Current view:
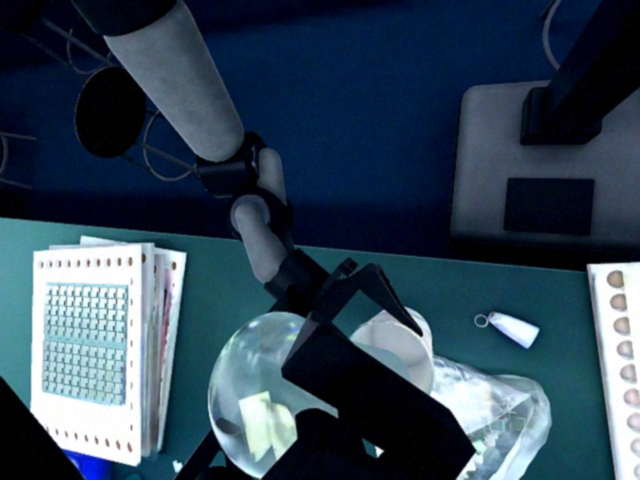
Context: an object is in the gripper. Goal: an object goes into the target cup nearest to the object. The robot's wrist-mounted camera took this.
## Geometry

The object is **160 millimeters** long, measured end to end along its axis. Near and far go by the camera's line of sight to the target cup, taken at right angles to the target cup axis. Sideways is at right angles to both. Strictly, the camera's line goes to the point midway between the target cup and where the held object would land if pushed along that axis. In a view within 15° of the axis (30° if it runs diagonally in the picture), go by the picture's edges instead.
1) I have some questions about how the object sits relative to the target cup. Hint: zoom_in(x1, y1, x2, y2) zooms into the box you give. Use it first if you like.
zoom_in(220, 210, 490, 480)
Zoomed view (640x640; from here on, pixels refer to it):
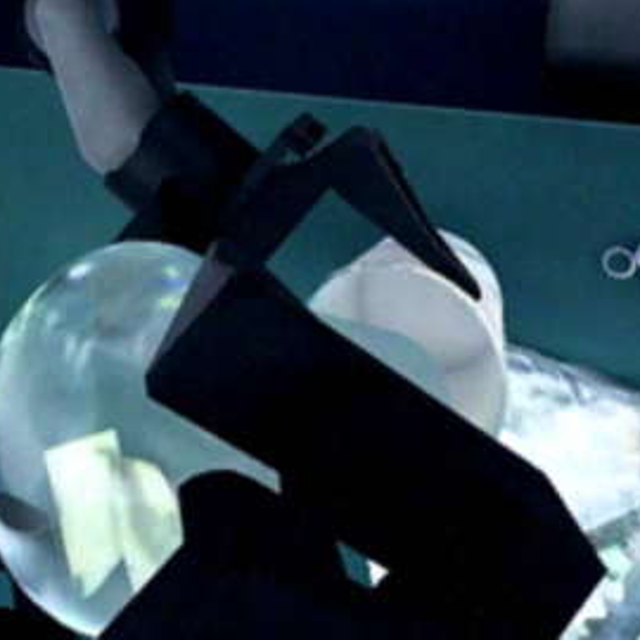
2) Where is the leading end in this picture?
(382, 406)
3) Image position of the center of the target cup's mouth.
(389, 373)
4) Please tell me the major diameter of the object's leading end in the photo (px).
160
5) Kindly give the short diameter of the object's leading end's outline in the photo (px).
130
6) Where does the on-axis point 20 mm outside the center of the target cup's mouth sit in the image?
(381, 391)
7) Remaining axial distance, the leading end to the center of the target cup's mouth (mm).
Hard to tell at this size: about 0 to 30 mm. A closer look would settle it.
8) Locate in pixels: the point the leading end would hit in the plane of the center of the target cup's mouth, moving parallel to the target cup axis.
(393, 382)
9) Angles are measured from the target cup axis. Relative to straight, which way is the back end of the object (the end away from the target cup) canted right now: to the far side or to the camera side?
Camera side
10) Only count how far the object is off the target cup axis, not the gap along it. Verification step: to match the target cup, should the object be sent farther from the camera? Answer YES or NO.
NO
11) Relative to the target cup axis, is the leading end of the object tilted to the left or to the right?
Right
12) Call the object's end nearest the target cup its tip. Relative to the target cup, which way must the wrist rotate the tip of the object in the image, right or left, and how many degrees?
Left, 22 degrees
